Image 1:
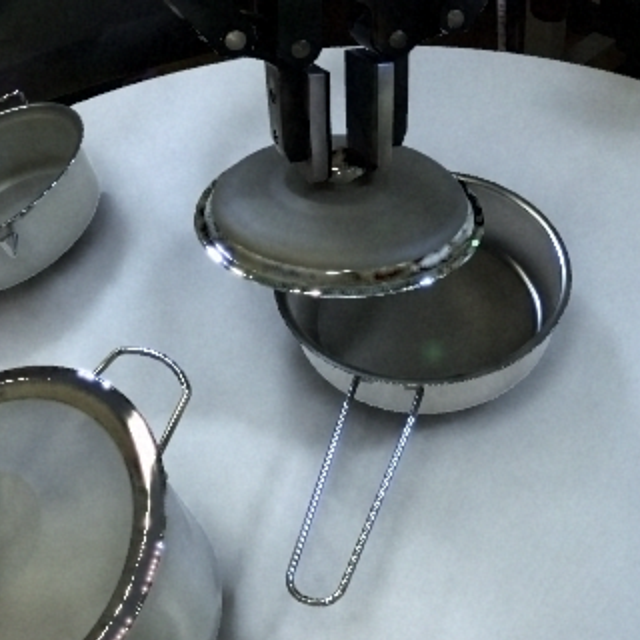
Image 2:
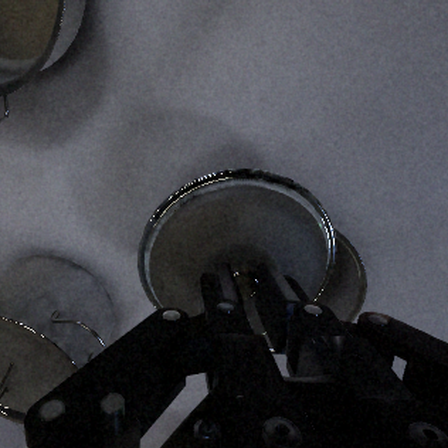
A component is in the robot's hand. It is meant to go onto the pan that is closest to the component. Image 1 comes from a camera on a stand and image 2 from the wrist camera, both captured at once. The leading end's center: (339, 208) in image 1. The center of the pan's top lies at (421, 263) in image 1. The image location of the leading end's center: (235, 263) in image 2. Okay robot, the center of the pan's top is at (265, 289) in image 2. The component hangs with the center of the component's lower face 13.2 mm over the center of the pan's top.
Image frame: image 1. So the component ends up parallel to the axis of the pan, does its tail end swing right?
no
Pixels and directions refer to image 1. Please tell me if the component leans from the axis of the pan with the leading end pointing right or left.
left
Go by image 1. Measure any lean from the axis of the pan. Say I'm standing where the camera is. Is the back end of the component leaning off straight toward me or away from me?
Away
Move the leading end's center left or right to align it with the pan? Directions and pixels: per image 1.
right
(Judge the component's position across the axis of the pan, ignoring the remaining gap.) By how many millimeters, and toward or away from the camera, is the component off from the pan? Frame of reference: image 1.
17.5 mm away from the camera.
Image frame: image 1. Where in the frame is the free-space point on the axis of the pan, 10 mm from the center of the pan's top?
(419, 242)
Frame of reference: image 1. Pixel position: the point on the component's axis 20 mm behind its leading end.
(340, 157)
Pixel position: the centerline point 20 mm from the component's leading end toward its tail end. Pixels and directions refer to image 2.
(242, 286)
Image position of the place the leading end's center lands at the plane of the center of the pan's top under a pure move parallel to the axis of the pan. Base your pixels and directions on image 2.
(236, 248)
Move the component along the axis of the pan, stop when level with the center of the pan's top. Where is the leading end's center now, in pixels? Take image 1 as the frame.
(344, 235)
